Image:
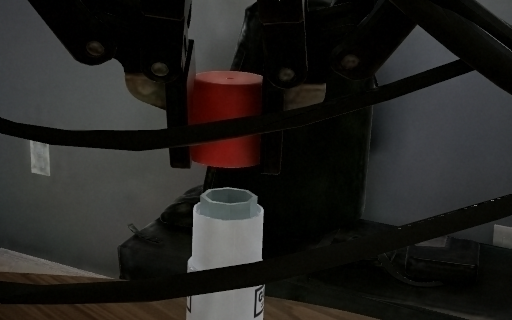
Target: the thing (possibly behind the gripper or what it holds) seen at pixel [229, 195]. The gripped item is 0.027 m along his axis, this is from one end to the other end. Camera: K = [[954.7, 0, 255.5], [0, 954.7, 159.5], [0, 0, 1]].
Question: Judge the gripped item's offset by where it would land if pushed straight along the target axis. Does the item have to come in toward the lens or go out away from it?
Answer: in

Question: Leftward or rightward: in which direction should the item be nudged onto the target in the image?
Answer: Rightward
